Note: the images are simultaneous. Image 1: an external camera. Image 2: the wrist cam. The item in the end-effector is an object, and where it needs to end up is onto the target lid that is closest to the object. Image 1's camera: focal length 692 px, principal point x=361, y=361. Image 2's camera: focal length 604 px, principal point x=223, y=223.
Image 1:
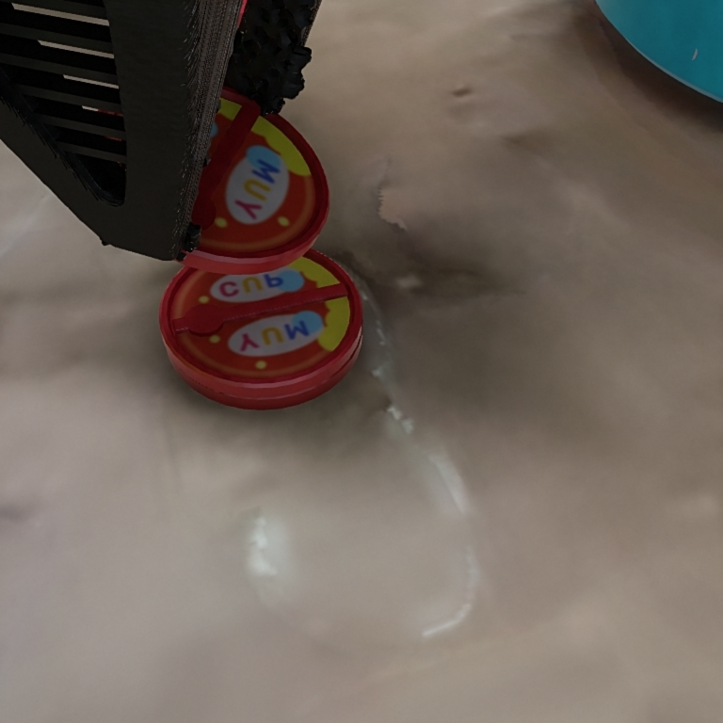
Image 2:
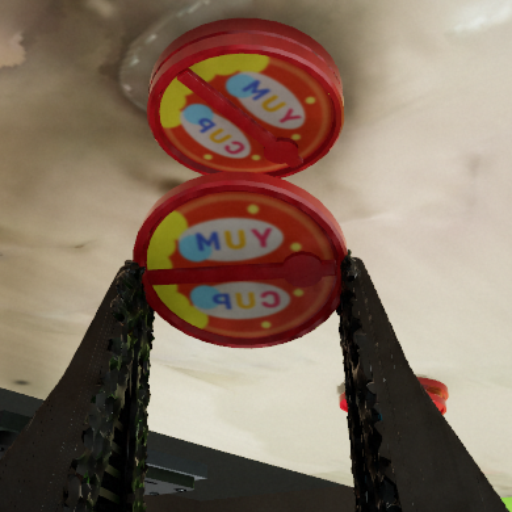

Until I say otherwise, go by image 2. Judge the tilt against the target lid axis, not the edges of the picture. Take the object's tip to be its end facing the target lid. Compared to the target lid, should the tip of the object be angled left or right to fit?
Left.
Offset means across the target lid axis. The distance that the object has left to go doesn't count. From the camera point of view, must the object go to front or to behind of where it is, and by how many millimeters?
To front, 9.6 mm
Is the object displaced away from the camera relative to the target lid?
Yes
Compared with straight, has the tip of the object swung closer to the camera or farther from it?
farther
